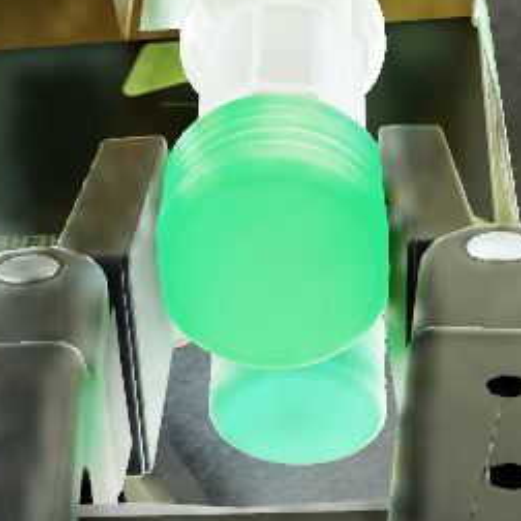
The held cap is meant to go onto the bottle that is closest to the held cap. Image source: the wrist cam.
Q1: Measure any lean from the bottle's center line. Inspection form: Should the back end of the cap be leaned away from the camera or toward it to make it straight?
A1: The back end should be leaned 17° away from the camera.
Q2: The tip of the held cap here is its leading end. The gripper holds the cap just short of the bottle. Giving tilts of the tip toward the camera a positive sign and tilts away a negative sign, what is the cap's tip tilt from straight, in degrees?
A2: -17°
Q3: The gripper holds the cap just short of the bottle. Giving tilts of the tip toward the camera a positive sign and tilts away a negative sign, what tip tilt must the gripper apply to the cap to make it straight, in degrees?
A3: +17°
